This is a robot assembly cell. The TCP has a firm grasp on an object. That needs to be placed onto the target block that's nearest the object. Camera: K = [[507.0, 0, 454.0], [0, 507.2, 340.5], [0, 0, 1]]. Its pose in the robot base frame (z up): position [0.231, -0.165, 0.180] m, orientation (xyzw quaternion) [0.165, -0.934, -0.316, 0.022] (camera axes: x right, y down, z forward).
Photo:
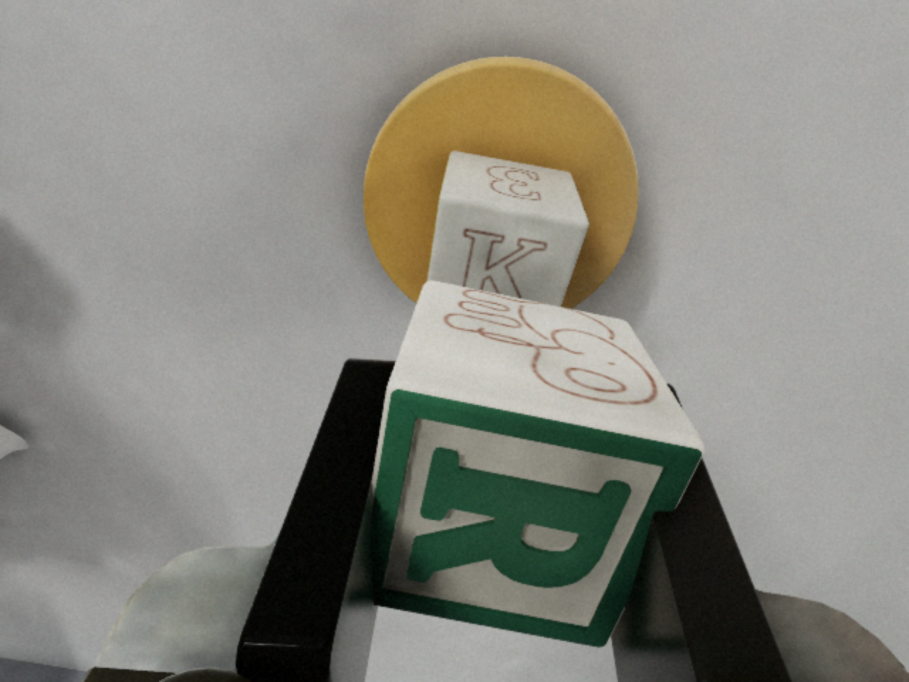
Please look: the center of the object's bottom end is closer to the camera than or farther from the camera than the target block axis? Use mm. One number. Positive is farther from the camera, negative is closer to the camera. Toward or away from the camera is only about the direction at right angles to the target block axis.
0

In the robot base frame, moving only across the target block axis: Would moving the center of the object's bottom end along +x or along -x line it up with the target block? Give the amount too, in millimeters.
0 mm

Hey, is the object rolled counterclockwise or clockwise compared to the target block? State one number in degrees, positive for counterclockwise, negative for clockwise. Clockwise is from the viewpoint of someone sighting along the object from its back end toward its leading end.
-1.1

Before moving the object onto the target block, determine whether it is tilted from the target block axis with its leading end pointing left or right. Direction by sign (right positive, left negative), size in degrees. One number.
-0.8

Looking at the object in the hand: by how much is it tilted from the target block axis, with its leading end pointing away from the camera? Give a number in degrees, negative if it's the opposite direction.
11.6

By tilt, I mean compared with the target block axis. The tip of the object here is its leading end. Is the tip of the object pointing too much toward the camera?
No

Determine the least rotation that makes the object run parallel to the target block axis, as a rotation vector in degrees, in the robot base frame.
[-11, -4, 0]

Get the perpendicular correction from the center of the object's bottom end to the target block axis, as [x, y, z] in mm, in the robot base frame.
[0.3, 0.3, 0.0]

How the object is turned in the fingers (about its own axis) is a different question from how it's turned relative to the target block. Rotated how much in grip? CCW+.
-8.1°

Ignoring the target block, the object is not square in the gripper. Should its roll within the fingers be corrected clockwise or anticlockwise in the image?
Anticlockwise

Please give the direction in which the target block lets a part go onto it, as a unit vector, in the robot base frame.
[0.00, 0.00, -1.00]

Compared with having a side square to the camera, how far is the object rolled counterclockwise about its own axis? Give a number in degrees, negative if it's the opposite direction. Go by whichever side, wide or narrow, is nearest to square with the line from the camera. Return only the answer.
-15.9

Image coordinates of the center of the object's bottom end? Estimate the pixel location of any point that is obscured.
(503, 386)

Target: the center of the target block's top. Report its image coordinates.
(499, 275)

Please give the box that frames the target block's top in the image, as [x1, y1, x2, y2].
[420, 194, 592, 342]

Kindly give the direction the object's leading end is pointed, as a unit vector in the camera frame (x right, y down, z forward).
[0.06, -0.43, 0.90]

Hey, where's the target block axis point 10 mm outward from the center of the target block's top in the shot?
(499, 300)

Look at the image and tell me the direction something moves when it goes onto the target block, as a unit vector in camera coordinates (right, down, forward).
[0.06, -0.60, 0.80]

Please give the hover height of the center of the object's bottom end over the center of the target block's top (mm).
35

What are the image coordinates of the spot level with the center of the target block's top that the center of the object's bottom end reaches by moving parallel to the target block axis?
(501, 274)

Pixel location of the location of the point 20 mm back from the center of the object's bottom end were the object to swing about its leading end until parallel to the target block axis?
(506, 493)

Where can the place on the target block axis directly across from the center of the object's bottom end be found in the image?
(501, 387)
